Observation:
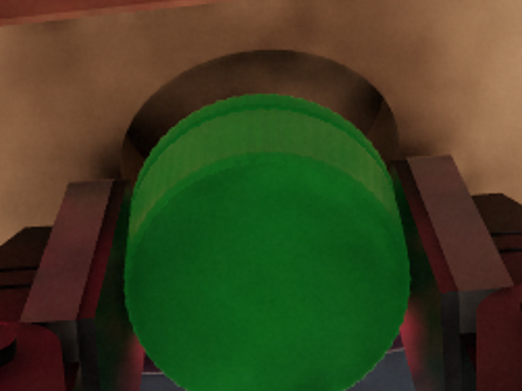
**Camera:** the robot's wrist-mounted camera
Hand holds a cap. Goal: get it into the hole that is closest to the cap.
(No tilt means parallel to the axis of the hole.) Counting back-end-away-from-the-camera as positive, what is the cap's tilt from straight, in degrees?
-20 degrees

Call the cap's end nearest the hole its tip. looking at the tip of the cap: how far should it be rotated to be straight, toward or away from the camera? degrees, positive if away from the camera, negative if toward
-20°

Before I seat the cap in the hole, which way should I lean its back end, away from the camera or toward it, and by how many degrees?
Away from the camera, by 20 degrees.

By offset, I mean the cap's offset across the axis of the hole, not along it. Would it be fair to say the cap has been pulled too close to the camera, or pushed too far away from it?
pushed

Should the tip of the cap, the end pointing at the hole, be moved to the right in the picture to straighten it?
No

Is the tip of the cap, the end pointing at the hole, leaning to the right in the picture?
Yes
